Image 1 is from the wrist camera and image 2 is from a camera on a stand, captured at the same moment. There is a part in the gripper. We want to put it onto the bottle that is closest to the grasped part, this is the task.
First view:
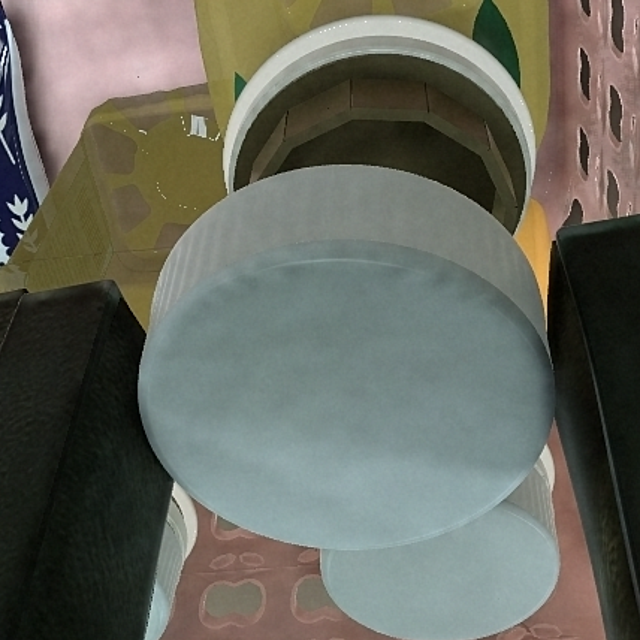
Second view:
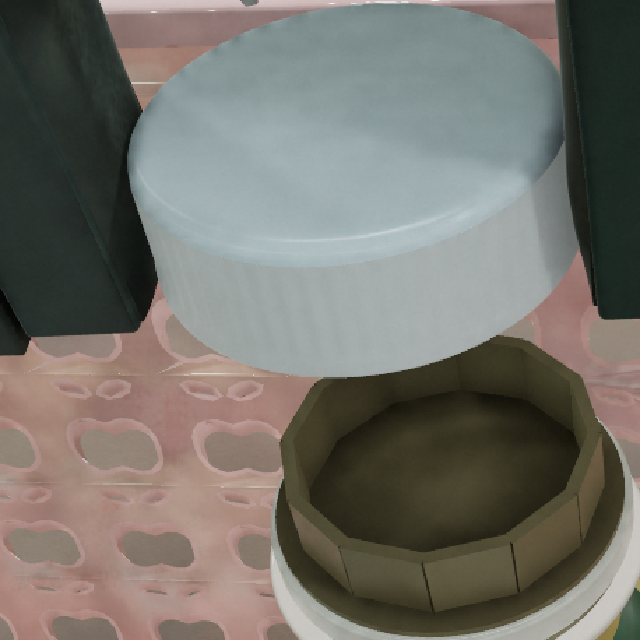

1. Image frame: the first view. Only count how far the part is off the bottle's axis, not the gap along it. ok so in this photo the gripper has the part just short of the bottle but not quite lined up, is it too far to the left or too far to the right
too far to the left
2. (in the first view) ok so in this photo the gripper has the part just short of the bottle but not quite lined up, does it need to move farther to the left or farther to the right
farther to the right
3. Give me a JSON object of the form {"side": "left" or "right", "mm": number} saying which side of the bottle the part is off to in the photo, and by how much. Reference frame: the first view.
{"side": "left", "mm": 3.8}
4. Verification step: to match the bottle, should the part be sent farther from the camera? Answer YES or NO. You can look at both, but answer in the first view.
YES
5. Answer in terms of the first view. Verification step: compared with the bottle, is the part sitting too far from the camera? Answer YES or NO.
NO
